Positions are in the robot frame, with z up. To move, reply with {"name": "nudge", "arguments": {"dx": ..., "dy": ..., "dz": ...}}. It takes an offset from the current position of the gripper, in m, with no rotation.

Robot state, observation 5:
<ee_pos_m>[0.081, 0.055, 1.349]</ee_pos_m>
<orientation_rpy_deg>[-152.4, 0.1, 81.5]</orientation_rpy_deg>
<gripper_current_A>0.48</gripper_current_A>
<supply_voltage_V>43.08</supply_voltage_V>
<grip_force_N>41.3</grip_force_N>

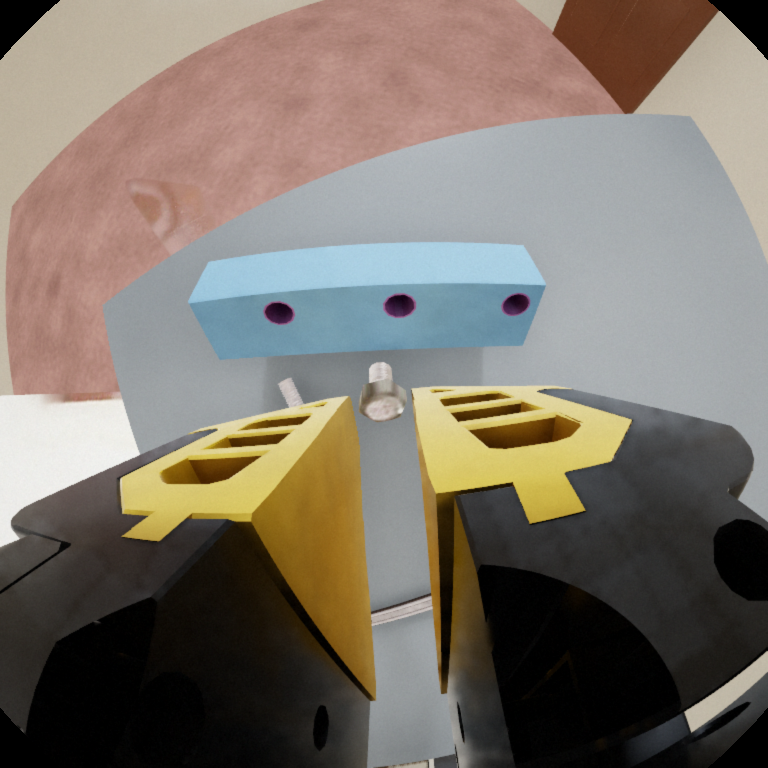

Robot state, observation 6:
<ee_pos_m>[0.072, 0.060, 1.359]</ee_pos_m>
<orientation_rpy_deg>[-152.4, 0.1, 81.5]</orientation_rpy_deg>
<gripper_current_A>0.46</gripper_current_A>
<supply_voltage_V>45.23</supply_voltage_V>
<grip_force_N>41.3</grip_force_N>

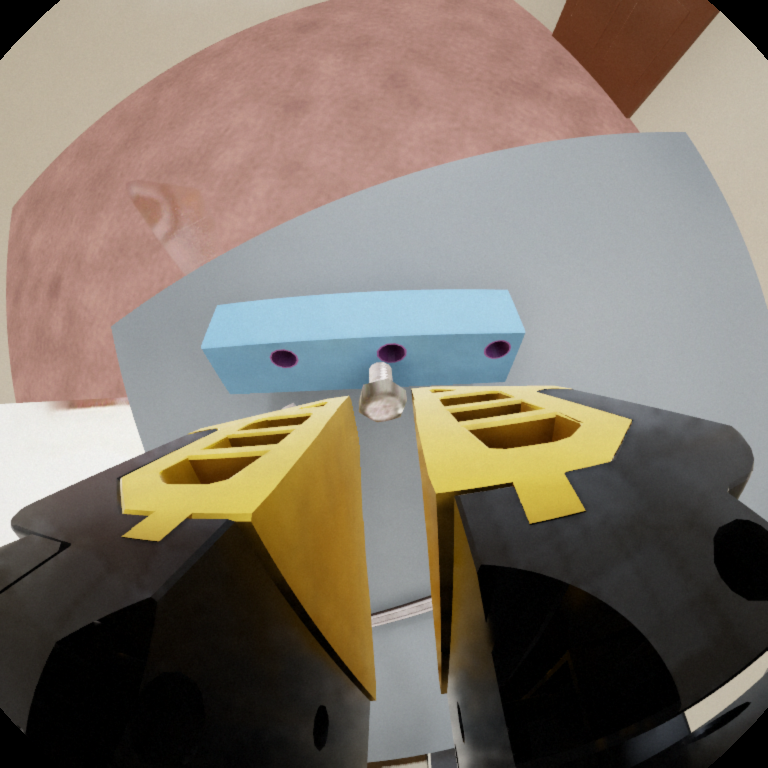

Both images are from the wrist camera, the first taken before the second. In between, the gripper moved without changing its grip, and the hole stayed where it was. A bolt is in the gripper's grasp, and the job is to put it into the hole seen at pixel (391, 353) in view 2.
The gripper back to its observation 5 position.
{"name": "nudge", "arguments": {"dx": 0.009, "dy": -0.005, "dz": -0.010}}

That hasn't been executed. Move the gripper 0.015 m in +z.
{"name": "nudge", "arguments": {"dx": 0.000, "dy": 0.000, "dz": 0.015}}

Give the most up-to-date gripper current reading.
0.46 A
